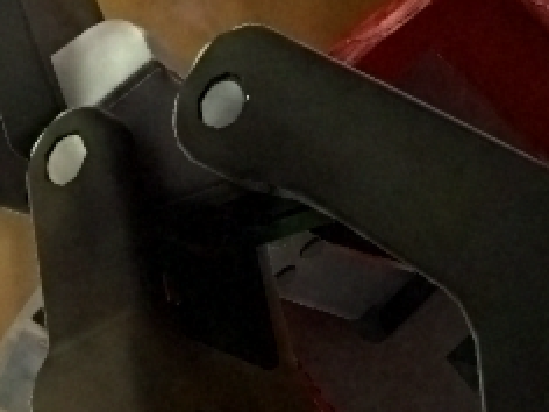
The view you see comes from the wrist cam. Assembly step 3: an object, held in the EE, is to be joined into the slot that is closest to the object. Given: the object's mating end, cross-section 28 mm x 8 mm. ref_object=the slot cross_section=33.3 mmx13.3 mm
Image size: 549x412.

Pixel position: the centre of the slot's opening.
(406, 277)

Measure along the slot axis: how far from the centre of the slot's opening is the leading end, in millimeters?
4.2 mm

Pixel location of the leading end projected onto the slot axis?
(399, 274)

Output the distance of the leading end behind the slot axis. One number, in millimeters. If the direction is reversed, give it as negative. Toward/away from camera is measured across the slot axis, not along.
2.8

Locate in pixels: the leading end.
(389, 269)

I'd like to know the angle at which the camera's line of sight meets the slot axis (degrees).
20

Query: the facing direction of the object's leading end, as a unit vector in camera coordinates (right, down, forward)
[0.51, 0.38, 0.77]

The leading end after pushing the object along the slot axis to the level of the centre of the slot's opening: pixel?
(395, 271)

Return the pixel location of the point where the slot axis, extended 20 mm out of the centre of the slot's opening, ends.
(374, 264)

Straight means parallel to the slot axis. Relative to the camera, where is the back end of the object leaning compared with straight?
Away from the camera

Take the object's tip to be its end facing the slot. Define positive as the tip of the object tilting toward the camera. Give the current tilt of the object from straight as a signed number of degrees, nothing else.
3

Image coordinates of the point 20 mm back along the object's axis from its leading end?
(352, 253)

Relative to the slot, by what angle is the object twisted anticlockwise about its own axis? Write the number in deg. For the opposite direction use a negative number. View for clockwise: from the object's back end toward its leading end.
1

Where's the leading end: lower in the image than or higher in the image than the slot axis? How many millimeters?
0.3 mm higher

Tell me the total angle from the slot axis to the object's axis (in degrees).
3
